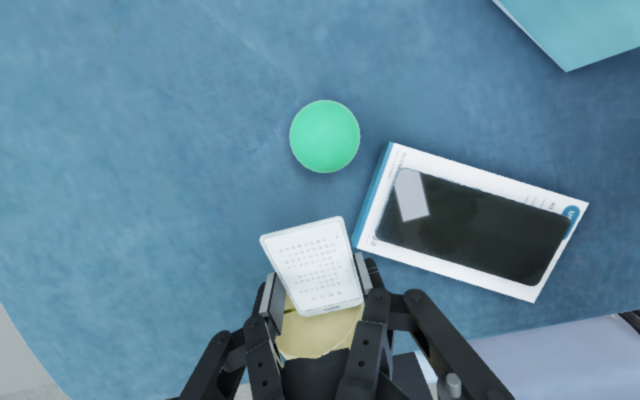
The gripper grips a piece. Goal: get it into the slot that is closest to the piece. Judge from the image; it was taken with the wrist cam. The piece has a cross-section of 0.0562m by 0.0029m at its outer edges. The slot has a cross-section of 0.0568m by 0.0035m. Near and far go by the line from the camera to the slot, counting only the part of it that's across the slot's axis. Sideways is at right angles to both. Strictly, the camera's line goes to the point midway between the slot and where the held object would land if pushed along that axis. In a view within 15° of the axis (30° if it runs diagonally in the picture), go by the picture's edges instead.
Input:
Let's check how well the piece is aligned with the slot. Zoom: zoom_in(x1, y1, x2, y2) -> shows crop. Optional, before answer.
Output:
zoom_in(230, 170, 440, 380)
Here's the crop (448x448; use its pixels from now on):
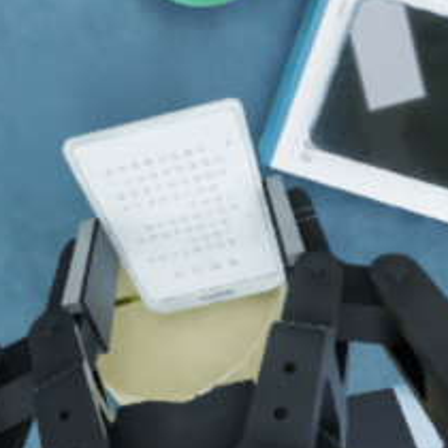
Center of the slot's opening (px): (176, 287)
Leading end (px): (218, 299)
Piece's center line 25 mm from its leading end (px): (203, 261)
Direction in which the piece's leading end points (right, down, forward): [0.25, 0.81, 0.54]
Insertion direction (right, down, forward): [0.31, 0.80, 0.51]
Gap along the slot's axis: 0.002 m
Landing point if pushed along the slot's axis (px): (220, 302)
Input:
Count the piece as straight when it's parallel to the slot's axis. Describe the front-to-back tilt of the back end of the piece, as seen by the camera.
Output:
Leaning toward the camera
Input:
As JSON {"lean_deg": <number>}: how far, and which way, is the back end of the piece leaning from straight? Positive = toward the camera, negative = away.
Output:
{"lean_deg": 3}
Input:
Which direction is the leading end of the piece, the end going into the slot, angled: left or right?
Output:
left
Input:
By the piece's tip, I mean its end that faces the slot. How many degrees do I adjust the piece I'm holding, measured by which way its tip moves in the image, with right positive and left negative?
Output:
3°
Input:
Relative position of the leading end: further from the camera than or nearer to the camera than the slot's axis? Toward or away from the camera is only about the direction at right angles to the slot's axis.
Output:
Nearer
